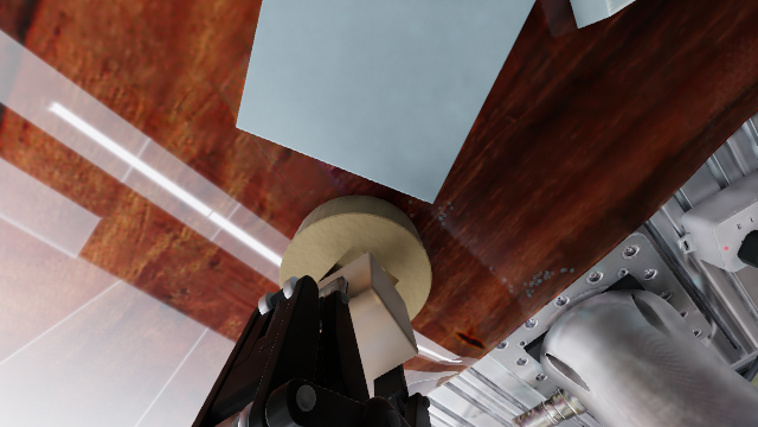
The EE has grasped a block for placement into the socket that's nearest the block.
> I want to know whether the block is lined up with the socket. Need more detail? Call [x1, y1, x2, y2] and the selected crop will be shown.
[250, 180, 470, 400]
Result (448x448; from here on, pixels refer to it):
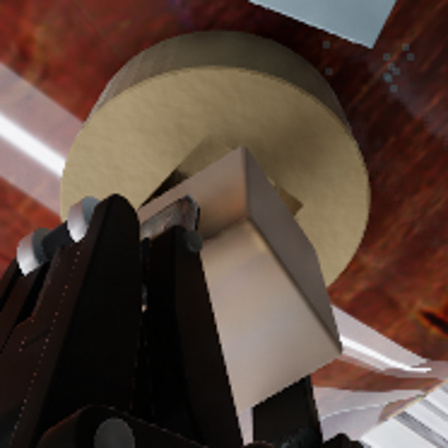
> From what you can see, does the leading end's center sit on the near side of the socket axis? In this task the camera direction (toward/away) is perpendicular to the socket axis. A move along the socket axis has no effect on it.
yes
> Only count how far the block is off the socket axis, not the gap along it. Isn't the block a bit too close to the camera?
Yes
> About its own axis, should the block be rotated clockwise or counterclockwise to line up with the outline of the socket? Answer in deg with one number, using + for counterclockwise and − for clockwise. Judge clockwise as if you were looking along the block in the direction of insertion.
17
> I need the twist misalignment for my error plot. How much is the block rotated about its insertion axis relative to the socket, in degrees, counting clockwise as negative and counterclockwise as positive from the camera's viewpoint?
-17°
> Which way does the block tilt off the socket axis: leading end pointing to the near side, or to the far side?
far side
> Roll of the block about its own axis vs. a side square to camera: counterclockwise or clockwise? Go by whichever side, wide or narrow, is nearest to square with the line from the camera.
counterclockwise
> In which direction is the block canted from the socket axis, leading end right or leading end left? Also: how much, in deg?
0°
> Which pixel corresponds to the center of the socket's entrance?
(217, 211)
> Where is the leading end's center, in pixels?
(223, 233)
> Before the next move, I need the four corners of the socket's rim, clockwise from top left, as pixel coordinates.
(208, 133), (304, 205), (224, 281), (128, 218)
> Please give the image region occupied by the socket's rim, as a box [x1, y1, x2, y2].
[128, 133, 304, 281]
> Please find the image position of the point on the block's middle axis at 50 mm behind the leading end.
(220, 315)
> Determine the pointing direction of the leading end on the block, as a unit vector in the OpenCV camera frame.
[-0.06, -0.22, 0.97]
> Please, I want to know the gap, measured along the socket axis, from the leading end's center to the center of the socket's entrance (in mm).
26.4 mm
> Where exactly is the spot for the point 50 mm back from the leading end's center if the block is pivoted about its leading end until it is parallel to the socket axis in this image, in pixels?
(219, 334)
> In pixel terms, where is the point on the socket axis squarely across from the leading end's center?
(214, 250)
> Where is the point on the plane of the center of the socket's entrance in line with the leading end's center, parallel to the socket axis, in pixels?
(224, 195)
